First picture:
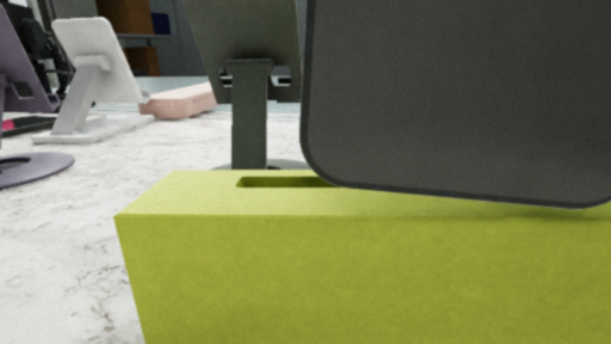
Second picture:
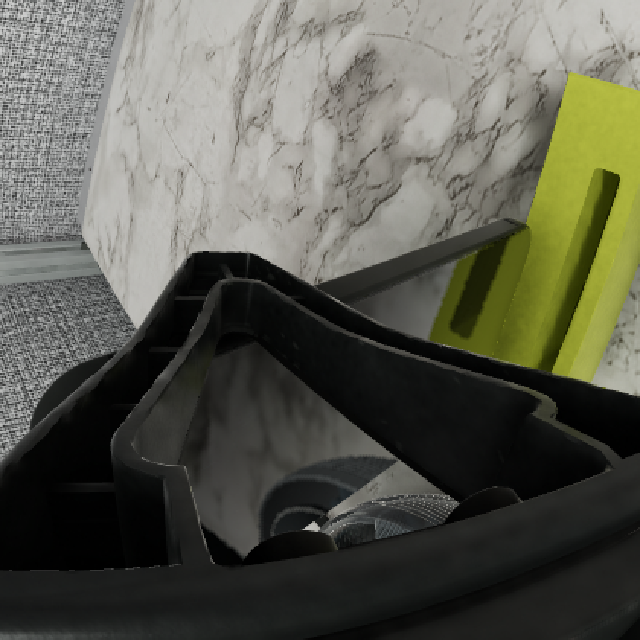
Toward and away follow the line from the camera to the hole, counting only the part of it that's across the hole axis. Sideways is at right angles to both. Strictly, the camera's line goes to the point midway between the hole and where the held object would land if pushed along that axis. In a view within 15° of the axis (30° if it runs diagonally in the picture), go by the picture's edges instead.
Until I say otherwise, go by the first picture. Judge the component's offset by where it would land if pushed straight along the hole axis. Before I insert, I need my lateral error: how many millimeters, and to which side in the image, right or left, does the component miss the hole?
22.7 mm, right
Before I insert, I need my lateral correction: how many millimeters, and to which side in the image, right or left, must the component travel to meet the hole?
22.7 mm, left
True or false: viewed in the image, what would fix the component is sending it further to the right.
False
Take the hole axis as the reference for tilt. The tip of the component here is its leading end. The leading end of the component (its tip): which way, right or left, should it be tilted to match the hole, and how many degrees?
Right, 4°
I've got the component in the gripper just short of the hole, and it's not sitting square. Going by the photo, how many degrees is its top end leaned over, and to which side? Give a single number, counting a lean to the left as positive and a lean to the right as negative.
-4°
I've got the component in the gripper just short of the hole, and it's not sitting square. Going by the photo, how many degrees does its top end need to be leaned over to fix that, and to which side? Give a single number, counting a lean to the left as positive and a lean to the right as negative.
4°
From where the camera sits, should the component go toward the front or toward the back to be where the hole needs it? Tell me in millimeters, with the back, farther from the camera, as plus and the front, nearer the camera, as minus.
+14.7 mm
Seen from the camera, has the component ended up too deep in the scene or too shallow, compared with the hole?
Too shallow
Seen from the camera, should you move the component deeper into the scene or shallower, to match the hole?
Deeper
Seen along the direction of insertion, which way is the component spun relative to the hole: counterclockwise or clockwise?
It's spun clockwise.
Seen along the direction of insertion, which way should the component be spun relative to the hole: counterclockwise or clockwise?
It should be spun counterclockwise.
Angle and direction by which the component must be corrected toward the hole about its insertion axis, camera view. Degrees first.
2° counterclockwise
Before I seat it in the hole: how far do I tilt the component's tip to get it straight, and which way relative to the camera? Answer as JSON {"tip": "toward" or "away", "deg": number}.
{"tip": "away", "deg": 4}
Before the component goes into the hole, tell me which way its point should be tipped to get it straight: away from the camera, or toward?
Away
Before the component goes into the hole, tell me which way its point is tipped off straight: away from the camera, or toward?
Toward
